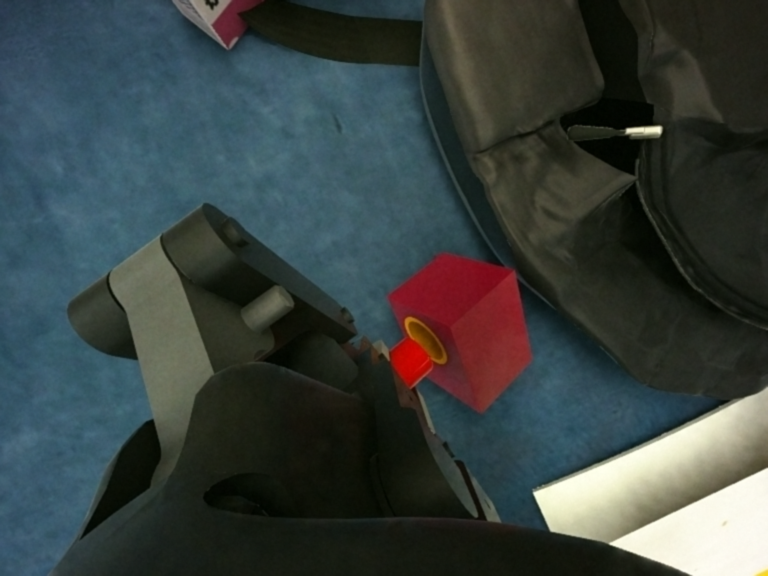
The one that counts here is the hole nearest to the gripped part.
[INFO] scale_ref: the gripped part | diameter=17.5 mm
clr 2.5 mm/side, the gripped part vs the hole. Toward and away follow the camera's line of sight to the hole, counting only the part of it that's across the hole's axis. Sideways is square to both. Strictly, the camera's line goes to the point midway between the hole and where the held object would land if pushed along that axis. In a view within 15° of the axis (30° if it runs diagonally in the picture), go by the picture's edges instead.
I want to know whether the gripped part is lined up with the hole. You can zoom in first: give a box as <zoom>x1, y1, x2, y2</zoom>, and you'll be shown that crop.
<zoom>380, 290, 490, 400</zoom>
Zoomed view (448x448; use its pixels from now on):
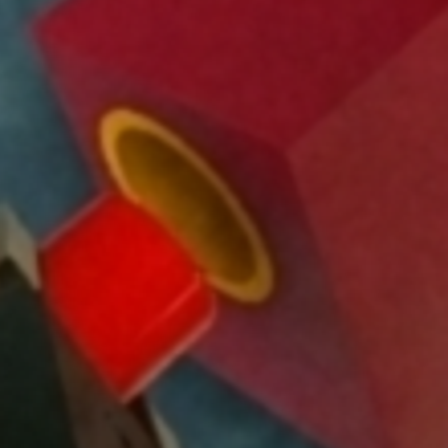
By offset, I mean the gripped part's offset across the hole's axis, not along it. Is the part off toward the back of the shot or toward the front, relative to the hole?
Toward the front
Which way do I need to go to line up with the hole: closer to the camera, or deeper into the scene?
Deeper into the scene.
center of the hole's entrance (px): (183, 206)
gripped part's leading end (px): (159, 255)
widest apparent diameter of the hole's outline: 199 px
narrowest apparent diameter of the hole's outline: 70 px
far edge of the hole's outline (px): (158, 228)
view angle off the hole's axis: 69.1°
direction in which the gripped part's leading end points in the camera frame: [0.75, -0.57, 0.34]
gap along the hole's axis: 9.7 mm
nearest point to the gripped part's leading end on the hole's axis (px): (122, 259)
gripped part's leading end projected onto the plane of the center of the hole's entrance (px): (222, 199)
